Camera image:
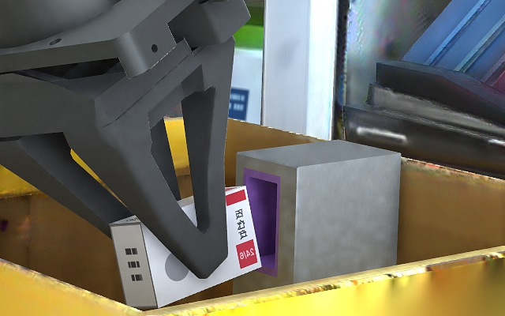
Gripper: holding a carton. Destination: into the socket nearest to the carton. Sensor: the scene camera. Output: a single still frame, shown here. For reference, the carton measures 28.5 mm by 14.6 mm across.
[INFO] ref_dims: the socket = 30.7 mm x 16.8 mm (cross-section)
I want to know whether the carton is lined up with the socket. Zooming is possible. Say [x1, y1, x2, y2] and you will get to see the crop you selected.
[0, 16, 300, 316]
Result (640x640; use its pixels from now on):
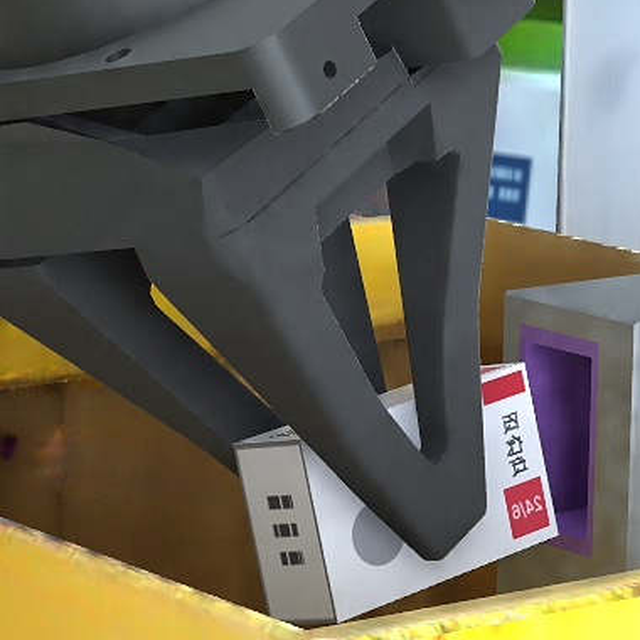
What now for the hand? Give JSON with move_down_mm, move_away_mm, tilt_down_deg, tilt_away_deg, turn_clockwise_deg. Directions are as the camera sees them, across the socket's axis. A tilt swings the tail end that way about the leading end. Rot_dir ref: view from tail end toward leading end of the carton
{"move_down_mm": -0.4, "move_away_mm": 7.0, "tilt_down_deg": -8, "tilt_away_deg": 8, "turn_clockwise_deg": 12}
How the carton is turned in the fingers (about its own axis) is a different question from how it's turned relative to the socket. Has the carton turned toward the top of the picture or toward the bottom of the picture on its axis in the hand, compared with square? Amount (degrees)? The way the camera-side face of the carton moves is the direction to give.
1.4° up
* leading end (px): (511, 449)
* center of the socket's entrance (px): (555, 440)
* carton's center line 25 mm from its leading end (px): (409, 487)
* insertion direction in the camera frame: [0.76, -0.10, 0.64]
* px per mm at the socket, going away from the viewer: 3.9
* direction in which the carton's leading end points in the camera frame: [0.63, -0.21, 0.75]
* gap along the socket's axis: 15.3 mm
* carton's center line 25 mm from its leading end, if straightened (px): (390, 469)
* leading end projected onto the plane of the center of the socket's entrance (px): (583, 438)
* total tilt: 11.3°
